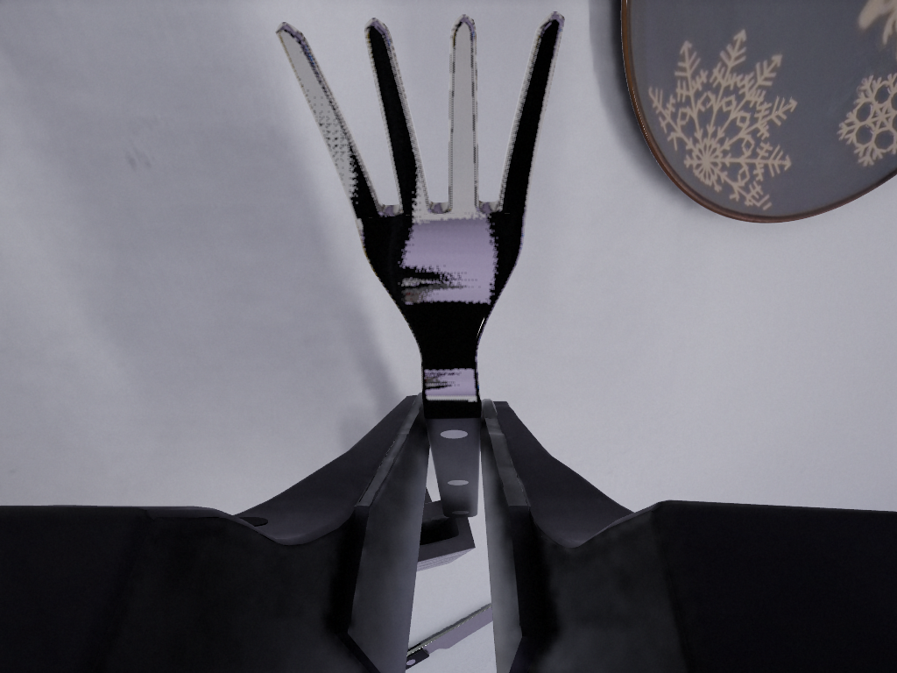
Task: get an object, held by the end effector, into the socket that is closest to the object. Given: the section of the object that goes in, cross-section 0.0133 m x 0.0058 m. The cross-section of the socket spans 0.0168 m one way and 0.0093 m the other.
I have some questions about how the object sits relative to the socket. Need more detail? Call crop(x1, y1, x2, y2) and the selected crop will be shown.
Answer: crop(360, 420, 510, 570)
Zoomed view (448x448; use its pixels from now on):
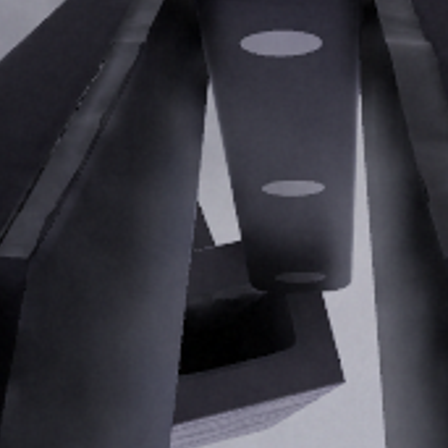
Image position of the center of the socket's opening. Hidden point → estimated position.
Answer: (228, 326)
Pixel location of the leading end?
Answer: (301, 273)
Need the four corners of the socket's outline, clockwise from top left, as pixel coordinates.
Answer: (157, 304), (281, 275), (299, 347), (173, 378)
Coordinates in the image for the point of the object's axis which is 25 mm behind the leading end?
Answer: (298, 231)
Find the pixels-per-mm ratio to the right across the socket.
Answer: 7.6
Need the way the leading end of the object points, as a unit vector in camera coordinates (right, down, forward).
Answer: [0.03, 0.46, 0.89]
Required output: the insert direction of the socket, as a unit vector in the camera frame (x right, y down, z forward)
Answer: [-0.18, 0.44, 0.88]
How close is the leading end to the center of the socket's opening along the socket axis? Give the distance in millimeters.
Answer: Can't tell exactly from nearly end-on: about 0 to 23 mm. A side view would help.
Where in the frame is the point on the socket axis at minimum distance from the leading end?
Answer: (231, 323)
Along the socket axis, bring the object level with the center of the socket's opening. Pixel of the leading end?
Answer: (297, 277)
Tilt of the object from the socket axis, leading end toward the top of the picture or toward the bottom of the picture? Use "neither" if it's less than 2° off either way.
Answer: neither
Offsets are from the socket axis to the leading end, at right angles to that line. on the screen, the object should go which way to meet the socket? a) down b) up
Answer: a
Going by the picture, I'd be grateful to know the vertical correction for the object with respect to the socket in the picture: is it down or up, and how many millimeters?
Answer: Down, 7 mm
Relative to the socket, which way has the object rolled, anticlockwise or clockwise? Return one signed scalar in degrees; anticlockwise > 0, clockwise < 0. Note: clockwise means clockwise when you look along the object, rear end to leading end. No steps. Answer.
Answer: -14
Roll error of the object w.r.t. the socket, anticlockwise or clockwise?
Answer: Clockwise
